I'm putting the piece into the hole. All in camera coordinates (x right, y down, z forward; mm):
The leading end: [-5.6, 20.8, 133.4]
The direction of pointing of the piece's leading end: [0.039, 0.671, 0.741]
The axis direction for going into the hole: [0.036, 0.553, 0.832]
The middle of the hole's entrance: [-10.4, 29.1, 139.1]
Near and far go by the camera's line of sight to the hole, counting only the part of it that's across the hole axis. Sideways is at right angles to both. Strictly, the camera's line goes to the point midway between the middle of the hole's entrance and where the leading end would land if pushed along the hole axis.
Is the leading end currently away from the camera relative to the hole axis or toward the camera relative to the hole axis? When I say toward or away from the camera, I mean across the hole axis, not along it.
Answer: Away

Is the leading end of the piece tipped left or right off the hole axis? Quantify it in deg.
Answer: Left, 2 deg

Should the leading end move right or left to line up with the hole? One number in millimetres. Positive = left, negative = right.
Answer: 5.8

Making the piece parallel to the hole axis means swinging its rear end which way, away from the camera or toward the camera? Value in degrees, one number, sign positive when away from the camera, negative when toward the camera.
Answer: -8
